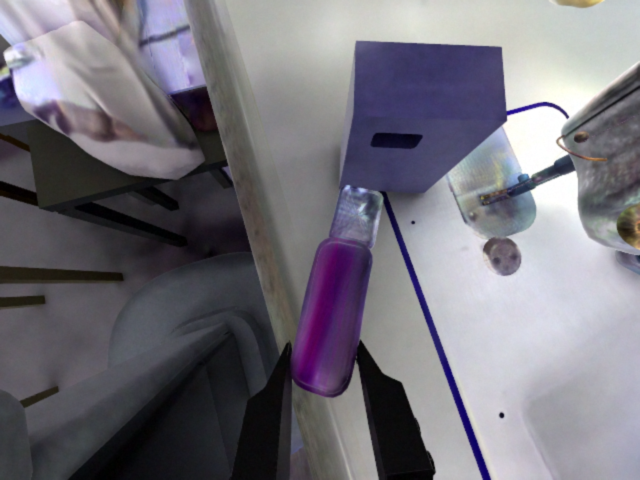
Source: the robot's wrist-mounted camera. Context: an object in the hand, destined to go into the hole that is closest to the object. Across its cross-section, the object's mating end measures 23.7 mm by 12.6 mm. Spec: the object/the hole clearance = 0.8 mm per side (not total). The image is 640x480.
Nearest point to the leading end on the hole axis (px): (395, 187)
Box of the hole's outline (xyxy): [369, 132, 424, 149]
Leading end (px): (361, 191)
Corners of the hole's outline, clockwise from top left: (374, 132), (424, 134), (414, 149), (369, 146)
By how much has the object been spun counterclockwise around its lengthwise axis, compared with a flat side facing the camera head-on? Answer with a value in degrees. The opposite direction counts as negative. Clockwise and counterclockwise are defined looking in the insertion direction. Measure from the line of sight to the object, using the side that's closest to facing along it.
-2
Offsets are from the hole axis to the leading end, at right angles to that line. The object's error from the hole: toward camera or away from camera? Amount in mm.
Away from camera, 4.4 mm.
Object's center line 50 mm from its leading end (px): (342, 281)
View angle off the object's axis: 62 degrees
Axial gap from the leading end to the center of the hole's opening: 26.0 mm
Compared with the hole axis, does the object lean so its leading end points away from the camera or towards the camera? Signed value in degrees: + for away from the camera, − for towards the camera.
8
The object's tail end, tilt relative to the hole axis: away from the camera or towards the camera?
Towards
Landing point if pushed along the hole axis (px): (363, 147)
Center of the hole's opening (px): (395, 141)
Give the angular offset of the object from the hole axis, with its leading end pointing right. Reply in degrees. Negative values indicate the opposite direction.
9
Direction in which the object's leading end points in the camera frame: [0.23, -0.94, 0.26]
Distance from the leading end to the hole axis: 17.8 mm
